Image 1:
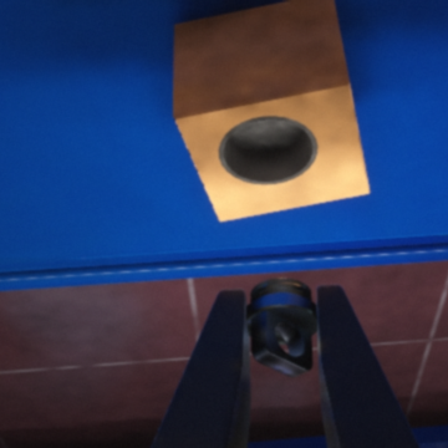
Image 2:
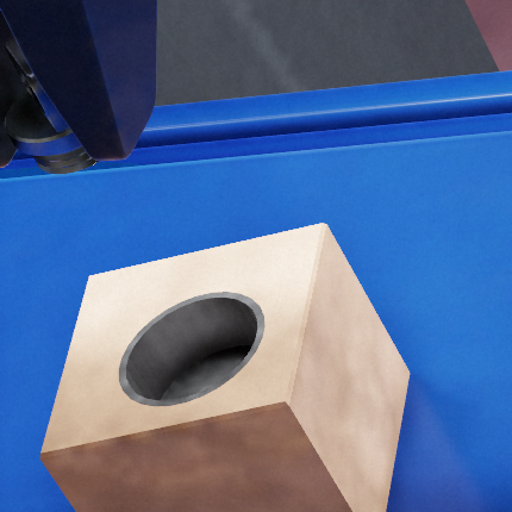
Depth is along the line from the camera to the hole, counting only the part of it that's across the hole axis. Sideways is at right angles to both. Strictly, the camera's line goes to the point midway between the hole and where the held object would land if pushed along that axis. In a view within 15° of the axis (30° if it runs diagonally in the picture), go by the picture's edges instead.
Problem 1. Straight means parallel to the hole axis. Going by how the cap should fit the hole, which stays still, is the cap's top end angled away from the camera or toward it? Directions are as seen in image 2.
The top end is angled 2 degrees toward the camera.
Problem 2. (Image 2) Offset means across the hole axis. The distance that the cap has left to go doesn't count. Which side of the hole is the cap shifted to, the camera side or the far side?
The far side, 1.5 mm.
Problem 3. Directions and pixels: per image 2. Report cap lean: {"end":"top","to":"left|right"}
{"end":"top","to":"right"}
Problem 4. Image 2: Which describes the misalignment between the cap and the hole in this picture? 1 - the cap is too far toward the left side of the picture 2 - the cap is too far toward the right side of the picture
2
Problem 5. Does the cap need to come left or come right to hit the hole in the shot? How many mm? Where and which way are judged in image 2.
Left, 1.2 mm
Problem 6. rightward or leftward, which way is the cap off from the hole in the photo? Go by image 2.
rightward
